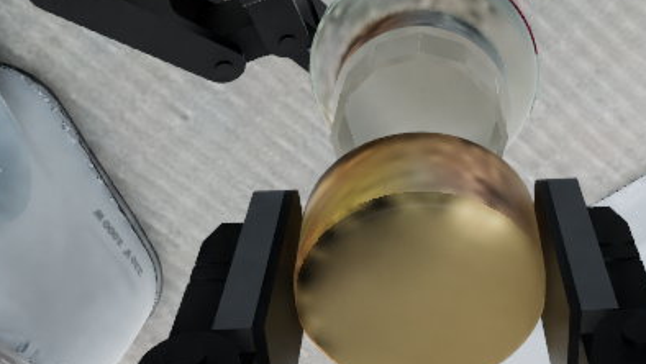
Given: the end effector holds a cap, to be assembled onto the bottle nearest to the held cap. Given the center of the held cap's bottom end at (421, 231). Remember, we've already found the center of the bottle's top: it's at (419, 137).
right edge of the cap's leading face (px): (536, 235)
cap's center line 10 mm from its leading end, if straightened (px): (419, 260)

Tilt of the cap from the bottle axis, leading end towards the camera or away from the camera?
towards
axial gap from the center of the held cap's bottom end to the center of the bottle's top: 0.0260 m
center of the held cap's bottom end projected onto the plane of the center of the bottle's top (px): (424, 170)

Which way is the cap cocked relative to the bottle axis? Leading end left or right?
left

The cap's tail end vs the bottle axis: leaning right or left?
right
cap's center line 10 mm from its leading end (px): (421, 267)

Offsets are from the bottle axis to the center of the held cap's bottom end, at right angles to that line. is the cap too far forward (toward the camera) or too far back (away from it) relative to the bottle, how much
too far back, 7.1 mm

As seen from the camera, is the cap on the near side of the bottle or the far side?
far

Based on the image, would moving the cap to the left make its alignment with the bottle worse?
No
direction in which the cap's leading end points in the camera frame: [-0.08, -0.53, 0.84]
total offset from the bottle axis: 0.0073 m
